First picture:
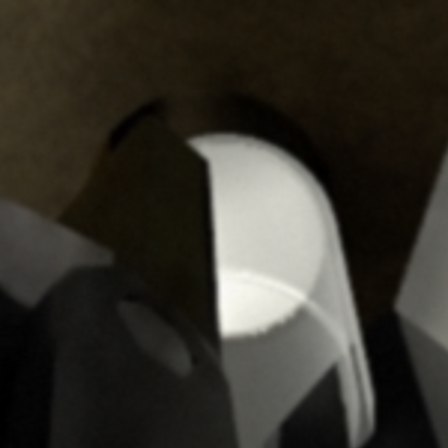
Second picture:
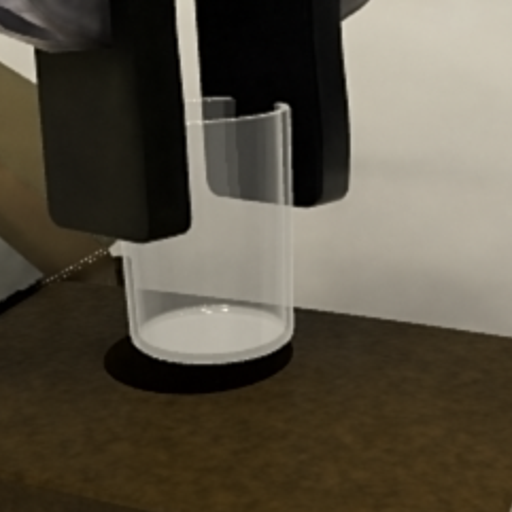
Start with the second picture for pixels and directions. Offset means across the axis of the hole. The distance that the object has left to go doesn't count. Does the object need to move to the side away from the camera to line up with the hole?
No
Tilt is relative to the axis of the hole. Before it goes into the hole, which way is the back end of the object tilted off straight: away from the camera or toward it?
The back end is tilted 3° away from the camera.
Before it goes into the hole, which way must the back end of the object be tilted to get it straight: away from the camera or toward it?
The back end must be tilted 3° toward the camera.
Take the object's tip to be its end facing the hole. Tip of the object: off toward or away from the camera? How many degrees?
Toward, 3°
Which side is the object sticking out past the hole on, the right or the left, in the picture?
right
